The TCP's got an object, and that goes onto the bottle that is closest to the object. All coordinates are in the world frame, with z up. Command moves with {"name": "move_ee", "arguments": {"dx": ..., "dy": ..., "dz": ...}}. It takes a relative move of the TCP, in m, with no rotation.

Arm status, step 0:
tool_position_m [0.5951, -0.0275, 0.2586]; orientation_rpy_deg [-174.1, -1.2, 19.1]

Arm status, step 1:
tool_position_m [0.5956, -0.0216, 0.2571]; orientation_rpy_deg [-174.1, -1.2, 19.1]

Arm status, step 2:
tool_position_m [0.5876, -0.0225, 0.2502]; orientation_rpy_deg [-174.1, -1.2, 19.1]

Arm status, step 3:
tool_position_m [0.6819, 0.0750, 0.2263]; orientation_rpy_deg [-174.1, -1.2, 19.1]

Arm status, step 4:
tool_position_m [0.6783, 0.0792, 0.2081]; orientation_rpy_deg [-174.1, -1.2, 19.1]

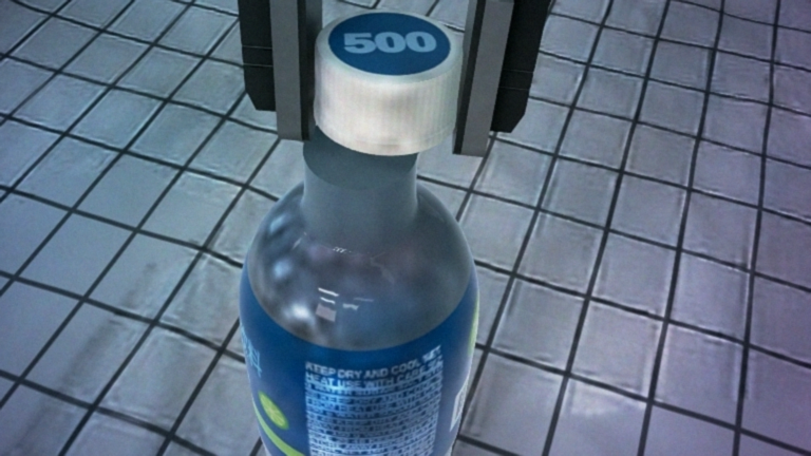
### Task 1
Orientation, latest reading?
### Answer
[-174.1, -1.2, 19.1]

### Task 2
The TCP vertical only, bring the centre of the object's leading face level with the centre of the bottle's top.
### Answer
{"name": "move_ee", "arguments": {"dx": 0.0000, "dy": 0.0000, "dz": -0.0063}}

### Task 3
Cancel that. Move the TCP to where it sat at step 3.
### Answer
{"name": "move_ee", "arguments": {"dx": 0.0036, "dy": -0.0042, "dz": 0.0182}}

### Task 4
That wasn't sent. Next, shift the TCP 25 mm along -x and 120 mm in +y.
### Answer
{"name": "move_ee", "arguments": {"dx": -0.0250, "dy": 0.1200, "dz": 0.0000}}
